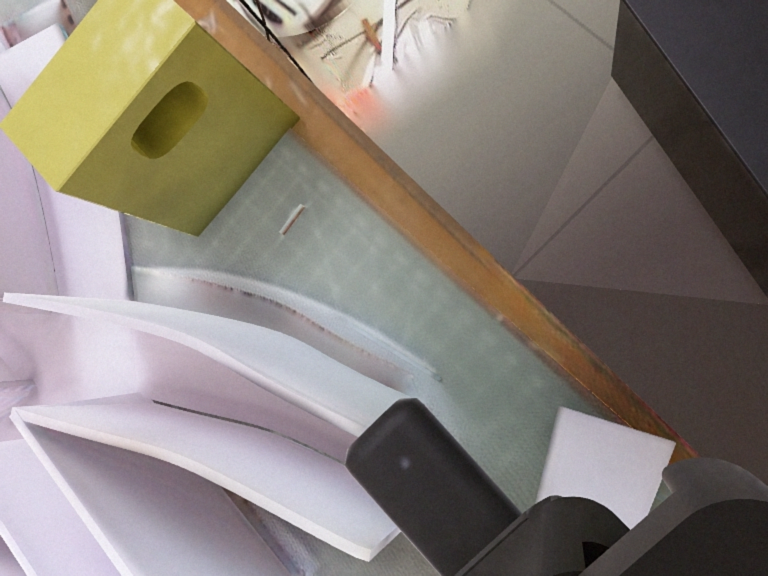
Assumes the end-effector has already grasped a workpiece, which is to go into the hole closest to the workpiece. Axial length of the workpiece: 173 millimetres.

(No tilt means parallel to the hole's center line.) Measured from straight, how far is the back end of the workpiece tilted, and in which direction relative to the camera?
3°, away from the camera

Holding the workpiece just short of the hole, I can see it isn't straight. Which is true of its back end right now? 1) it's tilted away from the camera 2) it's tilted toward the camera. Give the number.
1
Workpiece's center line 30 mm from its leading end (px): (460,519)
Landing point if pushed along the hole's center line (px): (125,156)
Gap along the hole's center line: 106.0 mm
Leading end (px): (374,423)
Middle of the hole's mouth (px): (170,121)
